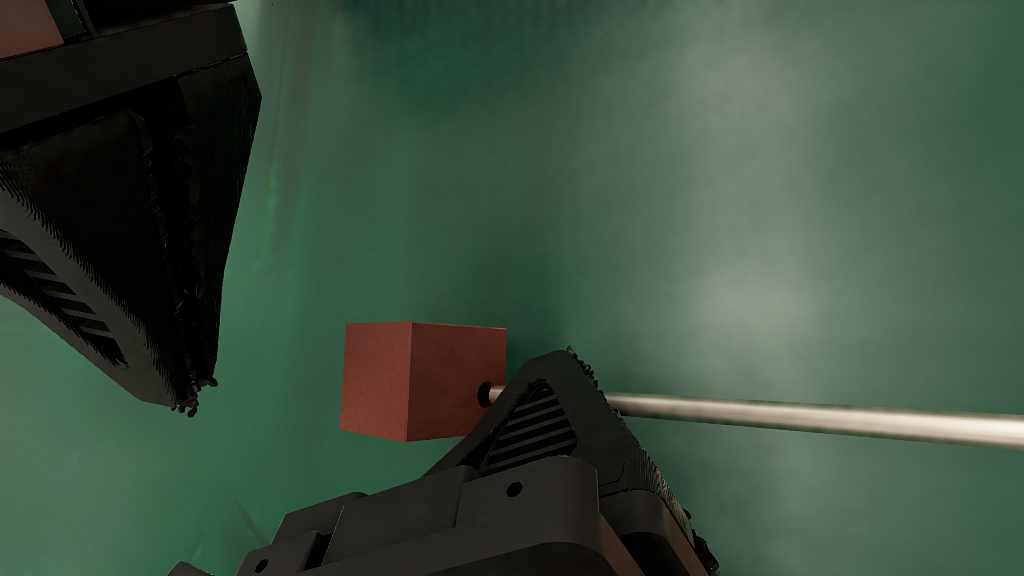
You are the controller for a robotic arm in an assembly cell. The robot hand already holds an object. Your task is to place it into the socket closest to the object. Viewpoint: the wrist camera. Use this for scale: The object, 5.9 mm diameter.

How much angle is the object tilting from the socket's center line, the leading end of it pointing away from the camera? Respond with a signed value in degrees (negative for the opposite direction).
-1
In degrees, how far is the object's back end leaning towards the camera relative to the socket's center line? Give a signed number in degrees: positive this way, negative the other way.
-1
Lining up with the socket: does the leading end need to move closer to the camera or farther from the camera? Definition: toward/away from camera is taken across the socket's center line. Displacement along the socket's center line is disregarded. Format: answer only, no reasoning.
farther
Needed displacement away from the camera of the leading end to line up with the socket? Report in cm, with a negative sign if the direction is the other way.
0.17
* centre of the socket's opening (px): [487, 394]
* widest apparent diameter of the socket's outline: 28 px
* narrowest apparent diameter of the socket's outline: 20 px
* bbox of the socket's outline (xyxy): [477, 381, 497, 408]
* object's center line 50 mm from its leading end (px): [632, 404]
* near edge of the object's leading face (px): [487, 394]
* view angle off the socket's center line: 44 degrees
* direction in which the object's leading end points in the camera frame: [-0.73, 0.07, 0.68]
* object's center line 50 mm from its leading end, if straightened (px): [630, 408]
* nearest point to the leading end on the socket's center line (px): [498, 395]
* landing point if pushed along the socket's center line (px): [483, 394]
